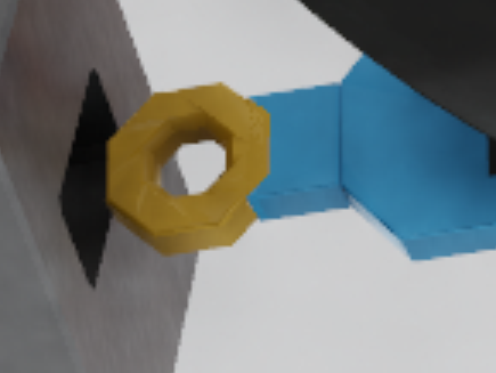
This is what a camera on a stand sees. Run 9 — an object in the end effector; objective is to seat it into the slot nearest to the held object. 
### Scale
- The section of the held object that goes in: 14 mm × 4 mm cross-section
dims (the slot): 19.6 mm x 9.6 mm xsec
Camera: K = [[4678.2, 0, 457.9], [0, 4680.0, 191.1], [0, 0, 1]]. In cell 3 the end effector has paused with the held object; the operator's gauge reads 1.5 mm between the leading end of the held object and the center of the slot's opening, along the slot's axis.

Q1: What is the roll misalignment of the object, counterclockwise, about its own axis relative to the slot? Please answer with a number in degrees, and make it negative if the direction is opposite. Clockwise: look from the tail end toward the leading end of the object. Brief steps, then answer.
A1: Across its leading end, its midline runs from (110, 227) to (113, 136)
Matched to the slot, that would run from (104, 213) to (119, 149)
So it's rolled about 22° counterclockwise
Answer: 22
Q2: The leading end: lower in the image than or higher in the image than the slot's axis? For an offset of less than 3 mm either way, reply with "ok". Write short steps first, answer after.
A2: Leading end at (112, 181), slot at (93, 176)
Gap along the axis ≈ 1.5 mm
Pushed straight in, it lands at (94, 184)
Its miss has a component of 7.9 px toward the bottom of the picture
Scale that way ≈ 12.16 px/mm
Offset = 7.9 / 12.16 = 0.6 mm
Answer: ok
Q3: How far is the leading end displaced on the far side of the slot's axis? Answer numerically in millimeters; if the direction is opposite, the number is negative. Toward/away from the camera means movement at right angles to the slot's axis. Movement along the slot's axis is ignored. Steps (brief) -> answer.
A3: Leading end at (112, 181), slot at (93, 176)
Gap along the axis ≈ 1.5 mm
Pushed straight in, it lands at (94, 184)
Its miss has a component of 0.1 px to the far side
Scale that way ≈ 3.57 px/mm
Offset = 0.1 / 3.57 = 0.0 mm
Answer: 0.0
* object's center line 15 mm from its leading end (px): (286, 153)
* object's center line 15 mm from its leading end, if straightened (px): (286, 152)
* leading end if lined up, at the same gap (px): (110, 173)
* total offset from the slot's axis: 0.7 mm
